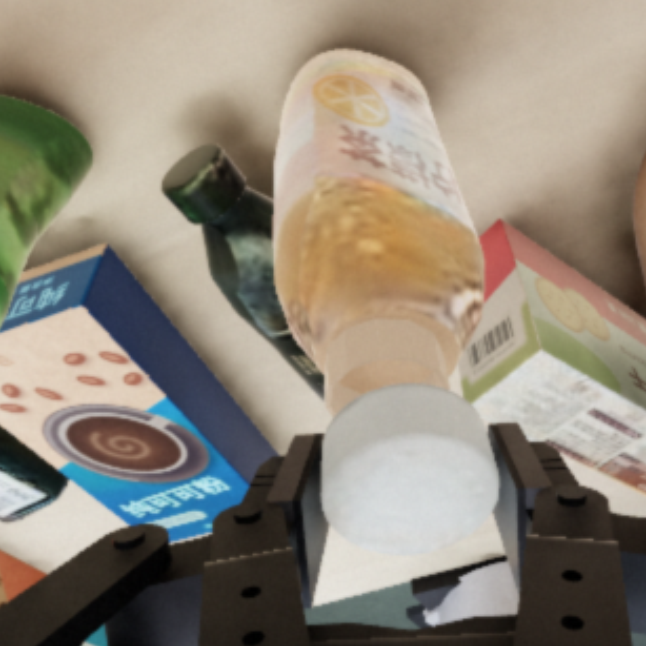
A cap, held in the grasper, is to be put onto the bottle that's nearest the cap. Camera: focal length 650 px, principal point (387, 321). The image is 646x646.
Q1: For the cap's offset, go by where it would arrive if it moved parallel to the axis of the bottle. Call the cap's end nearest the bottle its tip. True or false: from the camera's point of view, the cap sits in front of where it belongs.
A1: True
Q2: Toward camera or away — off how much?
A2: 6 mm toward the camera.
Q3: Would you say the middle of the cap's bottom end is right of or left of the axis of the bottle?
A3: right
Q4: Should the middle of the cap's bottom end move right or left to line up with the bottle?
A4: left
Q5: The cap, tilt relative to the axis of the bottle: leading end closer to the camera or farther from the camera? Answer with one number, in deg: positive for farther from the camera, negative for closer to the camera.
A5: 10
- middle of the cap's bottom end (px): (404, 445)
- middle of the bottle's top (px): (387, 398)
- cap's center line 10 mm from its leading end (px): (408, 477)
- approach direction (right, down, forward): [-0.07, -0.69, 0.72]
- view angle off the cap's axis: 45 degrees
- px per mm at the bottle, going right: 3.8
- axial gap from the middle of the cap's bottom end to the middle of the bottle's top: 20 mm
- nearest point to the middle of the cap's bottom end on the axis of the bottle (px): (393, 462)
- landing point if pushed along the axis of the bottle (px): (397, 382)
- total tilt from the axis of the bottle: 10 degrees
